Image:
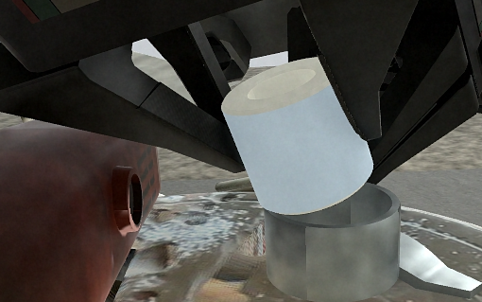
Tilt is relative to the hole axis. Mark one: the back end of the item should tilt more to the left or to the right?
right

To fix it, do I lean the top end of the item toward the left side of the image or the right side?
Right side

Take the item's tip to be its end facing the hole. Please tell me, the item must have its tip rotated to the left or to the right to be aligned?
To the left.

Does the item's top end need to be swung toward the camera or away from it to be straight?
The top end needs to be swung away from the camera.

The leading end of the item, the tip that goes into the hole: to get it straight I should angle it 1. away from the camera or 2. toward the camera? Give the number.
2

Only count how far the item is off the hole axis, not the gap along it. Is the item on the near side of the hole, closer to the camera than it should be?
Yes

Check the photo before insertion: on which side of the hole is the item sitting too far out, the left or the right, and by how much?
The left, 4.4 mm

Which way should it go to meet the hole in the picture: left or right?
Right
